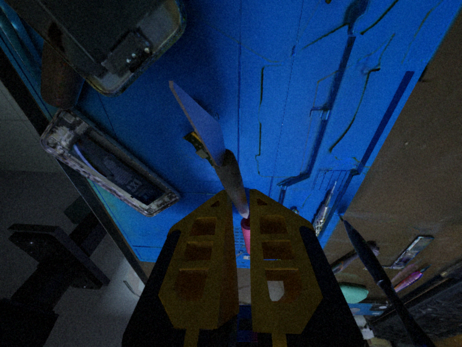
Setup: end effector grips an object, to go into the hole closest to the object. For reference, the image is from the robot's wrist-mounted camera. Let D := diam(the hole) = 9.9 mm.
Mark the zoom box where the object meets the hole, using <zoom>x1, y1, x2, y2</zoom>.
<zoom>180, 170, 280, 270</zoom>
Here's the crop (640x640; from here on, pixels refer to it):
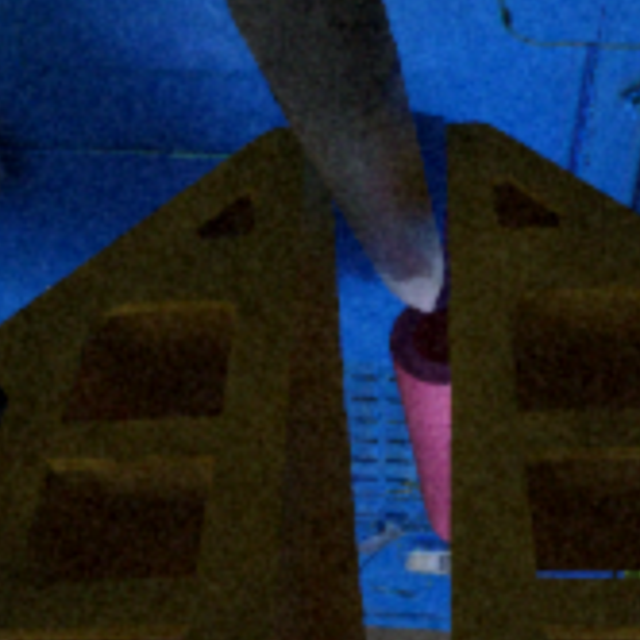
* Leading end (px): (426, 305)
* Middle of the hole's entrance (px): (446, 336)
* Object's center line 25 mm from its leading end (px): (417, 281)
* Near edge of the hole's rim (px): (451, 364)
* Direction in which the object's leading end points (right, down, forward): [0.13, 0.36, 0.92]
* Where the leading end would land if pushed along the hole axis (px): (428, 313)
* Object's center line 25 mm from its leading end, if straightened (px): (405, 187)
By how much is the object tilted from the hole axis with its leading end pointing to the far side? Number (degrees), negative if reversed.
+32
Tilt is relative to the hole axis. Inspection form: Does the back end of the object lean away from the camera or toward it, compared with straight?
The back end leans 32° toward the camera.
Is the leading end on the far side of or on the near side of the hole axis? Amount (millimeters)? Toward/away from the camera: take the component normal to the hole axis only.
5 mm to the far side
